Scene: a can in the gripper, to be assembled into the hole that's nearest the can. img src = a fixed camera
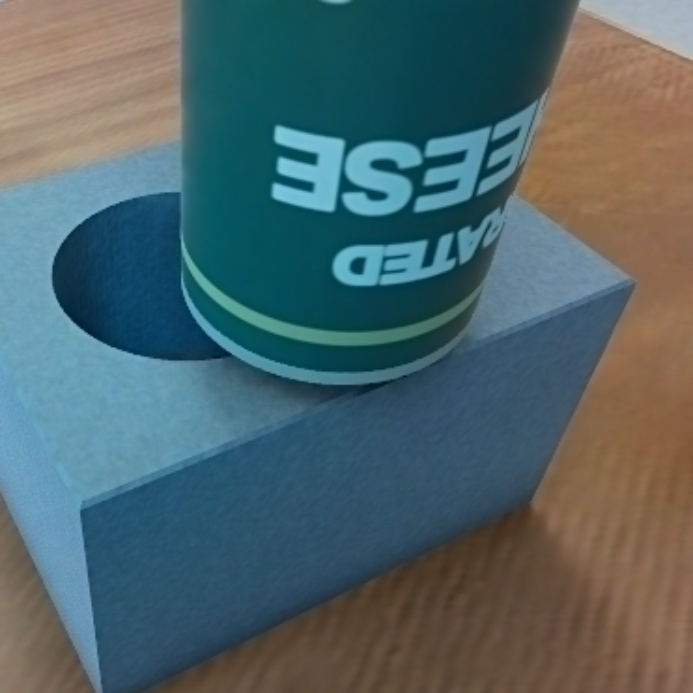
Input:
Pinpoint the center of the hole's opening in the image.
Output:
(184, 267)
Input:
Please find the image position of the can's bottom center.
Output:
(325, 279)
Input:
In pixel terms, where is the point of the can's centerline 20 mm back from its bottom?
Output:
(345, 156)
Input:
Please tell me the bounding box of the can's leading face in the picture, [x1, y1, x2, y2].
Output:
[182, 191, 475, 387]
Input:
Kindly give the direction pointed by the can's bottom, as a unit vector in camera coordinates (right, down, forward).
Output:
[0.03, 0.67, 0.75]
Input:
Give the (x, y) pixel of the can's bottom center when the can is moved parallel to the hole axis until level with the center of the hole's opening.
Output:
(320, 316)
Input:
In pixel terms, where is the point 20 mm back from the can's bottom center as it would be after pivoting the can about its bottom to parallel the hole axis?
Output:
(346, 152)
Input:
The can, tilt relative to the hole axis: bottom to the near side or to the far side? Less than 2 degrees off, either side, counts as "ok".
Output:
far side
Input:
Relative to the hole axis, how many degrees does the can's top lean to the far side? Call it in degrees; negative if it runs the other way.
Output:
-3
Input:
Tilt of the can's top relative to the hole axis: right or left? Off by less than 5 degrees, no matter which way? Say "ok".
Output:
ok
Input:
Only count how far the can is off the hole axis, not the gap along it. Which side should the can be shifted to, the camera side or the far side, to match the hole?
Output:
The far side, 8.8 mm.
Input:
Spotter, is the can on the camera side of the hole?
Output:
Yes
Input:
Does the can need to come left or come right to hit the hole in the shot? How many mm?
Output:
Left, 20.5 mm
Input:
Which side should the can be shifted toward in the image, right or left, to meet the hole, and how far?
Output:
Left, 20.5 mm
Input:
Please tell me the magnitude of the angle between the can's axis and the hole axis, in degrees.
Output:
3
